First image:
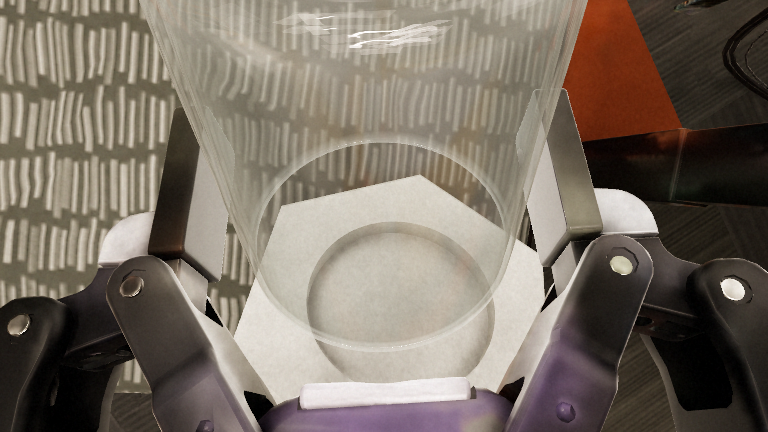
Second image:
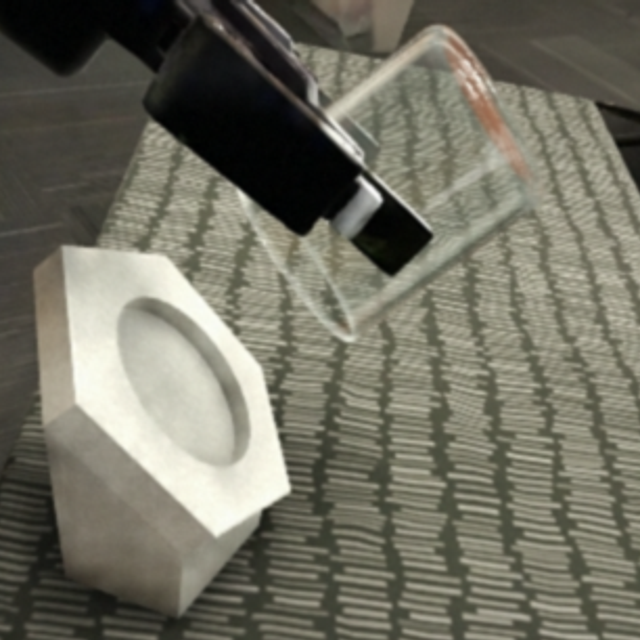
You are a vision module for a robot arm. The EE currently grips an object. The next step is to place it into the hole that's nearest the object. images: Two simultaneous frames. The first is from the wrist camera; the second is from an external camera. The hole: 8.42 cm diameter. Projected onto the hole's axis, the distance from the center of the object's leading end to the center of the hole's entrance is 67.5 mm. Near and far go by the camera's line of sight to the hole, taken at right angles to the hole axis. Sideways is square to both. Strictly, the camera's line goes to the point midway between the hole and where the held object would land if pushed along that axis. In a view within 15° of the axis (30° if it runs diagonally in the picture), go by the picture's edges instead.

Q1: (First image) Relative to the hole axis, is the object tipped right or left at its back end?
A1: Left
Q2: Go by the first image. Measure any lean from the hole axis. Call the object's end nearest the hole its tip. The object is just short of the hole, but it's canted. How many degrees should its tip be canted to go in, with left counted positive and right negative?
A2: +8°
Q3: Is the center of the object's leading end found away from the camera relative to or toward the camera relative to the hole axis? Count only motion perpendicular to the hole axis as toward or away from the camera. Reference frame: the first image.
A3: Toward
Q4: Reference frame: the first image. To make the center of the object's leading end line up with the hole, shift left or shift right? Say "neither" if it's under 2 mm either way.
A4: Right
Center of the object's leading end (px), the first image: (380, 229)
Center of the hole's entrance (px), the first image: (402, 298)
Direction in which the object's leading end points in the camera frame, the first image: [0.02, 0.60, 0.80]
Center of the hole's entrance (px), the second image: (189, 380)
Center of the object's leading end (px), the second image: (296, 260)
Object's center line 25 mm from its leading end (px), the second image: (346, 223)
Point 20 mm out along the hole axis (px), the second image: (223, 358)
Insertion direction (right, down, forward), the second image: [-0.79, 0.43, 0.44]
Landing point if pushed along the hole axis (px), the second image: (178, 342)
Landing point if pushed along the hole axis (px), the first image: (363, 317)
